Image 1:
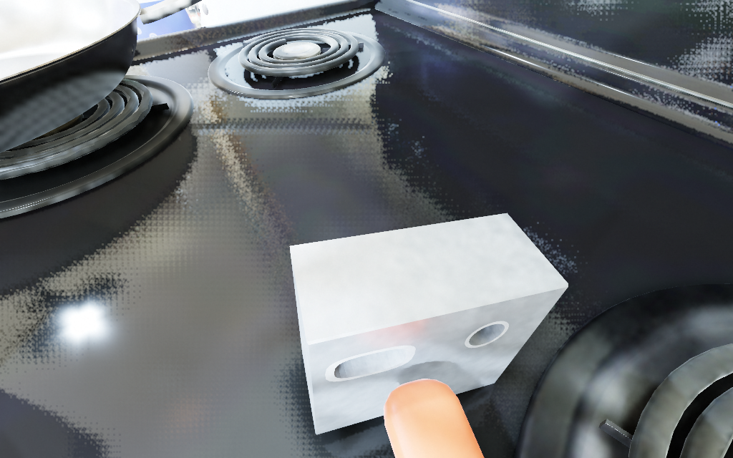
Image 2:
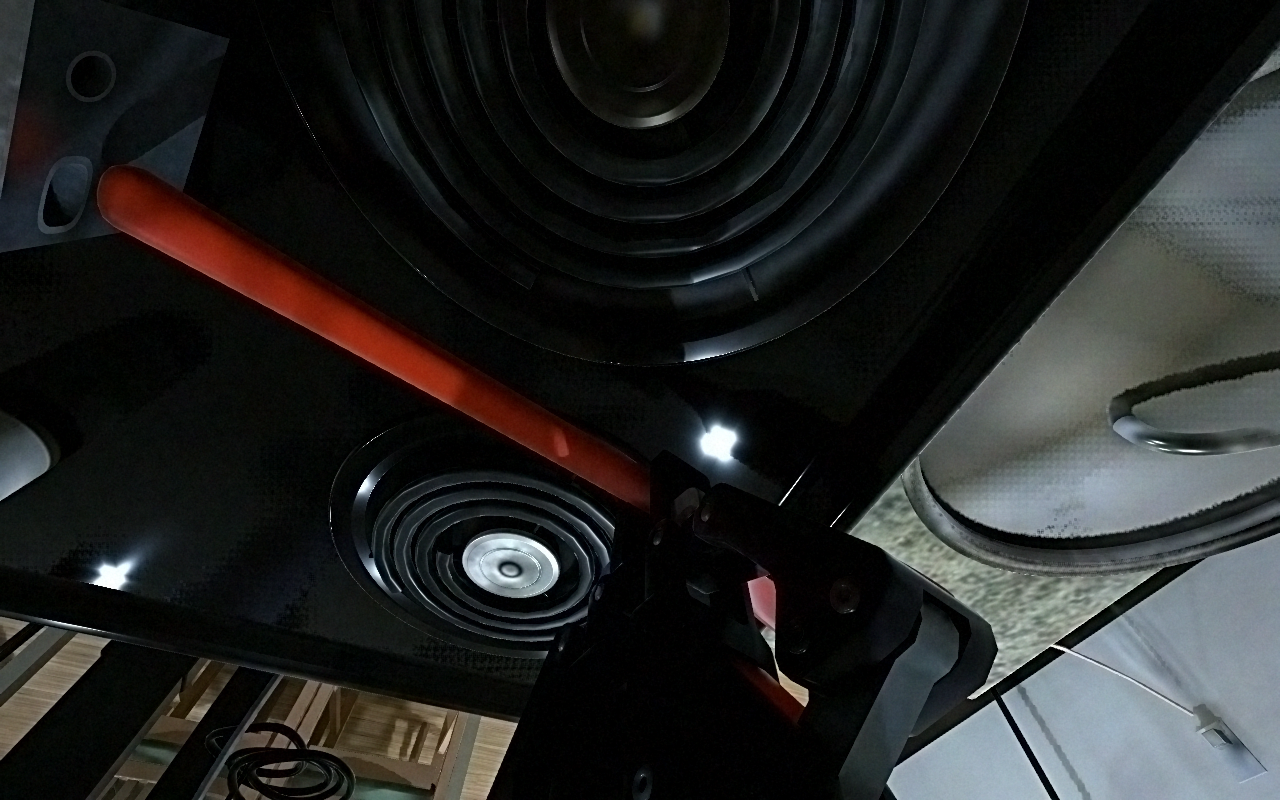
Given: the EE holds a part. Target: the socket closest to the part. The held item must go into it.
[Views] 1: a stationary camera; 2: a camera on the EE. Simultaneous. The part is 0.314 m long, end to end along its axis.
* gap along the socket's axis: 0.67 cm
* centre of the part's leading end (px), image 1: (411, 384)
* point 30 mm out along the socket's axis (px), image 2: (195, 264)
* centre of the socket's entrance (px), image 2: (65, 195)
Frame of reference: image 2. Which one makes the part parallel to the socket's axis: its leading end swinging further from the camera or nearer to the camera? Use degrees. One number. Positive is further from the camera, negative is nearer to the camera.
-1
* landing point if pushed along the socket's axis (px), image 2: (75, 167)
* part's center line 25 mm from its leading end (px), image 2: (210, 244)
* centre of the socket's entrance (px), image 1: (371, 363)
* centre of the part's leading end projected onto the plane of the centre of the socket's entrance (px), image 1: (401, 357)
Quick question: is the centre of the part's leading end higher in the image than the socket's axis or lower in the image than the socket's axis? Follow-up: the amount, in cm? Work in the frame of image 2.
0.71 cm higher
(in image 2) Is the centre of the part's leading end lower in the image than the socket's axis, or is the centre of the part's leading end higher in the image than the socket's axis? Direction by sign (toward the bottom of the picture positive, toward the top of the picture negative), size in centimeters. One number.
-0.71
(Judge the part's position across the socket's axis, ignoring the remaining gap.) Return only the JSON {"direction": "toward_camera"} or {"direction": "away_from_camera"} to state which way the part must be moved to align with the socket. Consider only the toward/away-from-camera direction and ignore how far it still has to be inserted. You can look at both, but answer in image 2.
{"direction": "away_from_camera"}
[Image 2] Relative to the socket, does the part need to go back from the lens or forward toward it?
Back from the lens, 3.1 mm.
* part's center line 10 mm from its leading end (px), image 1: (429, 431)
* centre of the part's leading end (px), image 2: (105, 184)
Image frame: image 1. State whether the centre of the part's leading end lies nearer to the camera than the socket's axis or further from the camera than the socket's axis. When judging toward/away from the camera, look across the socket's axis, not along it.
further
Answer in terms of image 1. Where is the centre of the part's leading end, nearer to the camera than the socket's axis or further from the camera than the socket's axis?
further
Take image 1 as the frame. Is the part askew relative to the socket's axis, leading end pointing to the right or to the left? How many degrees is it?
0 deg
